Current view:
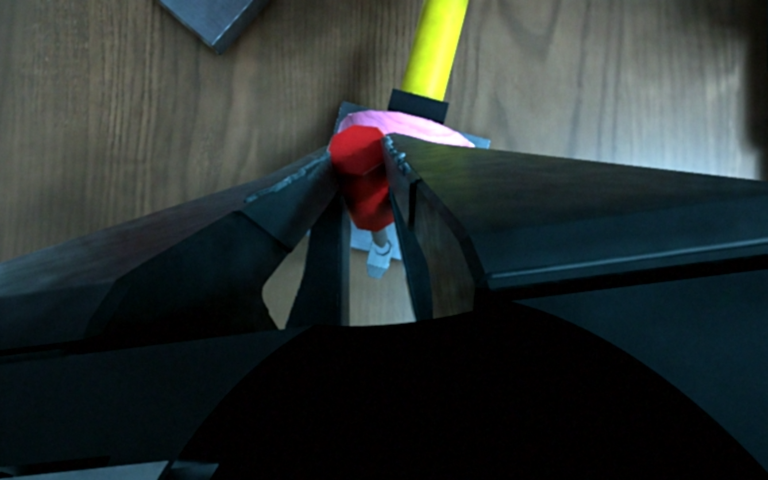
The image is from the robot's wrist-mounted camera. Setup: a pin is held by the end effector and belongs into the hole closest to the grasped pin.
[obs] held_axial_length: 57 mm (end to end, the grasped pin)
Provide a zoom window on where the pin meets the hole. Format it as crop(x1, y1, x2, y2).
crop(330, 190, 430, 290)
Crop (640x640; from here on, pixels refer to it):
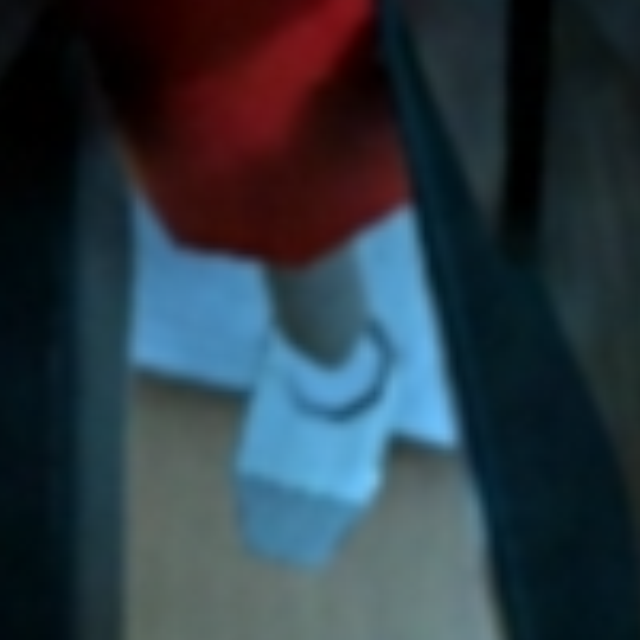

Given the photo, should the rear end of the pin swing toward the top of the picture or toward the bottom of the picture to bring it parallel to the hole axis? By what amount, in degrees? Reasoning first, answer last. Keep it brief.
Leading end at [333, 354]
30 mm back along its center line: [270, 102]
If it were straight, that would be at [328, 338]
The difference has a component of 240.4 px toward the top of the picture
At about 21.28 px/mm, that's 240.4 / 21.28 = 11.3 mm
Its rear end leans asin(11.3 / 30) = 22° that way, so its leading end points toward the bottom of the picture
Answer: 22° down

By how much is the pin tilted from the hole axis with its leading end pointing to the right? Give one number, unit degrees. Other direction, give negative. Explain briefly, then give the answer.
Leading end at [333, 354]
30 mm back along its center line: [270, 102]
If it were straight, that would be at [328, 338]
The difference has a component of 58.8 px to the left
At about 21.34 px/mm, that's 58.8 / 21.34 = 2.8 mm
Its rear end leans asin(2.8 / 30) = 5° that way, so its leading end points to the right
Answer: +5
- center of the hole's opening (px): [333, 360]
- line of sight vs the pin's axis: 24°
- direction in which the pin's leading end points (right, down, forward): [0.09, 0.41, 0.91]
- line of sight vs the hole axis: 1°

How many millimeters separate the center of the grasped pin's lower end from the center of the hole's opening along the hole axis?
Unclear from nearly end-on: roughly 23 to 41 mm. A look from the side would help.
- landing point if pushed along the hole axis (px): [336, 366]
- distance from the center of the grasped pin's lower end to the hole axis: 0.5 mm
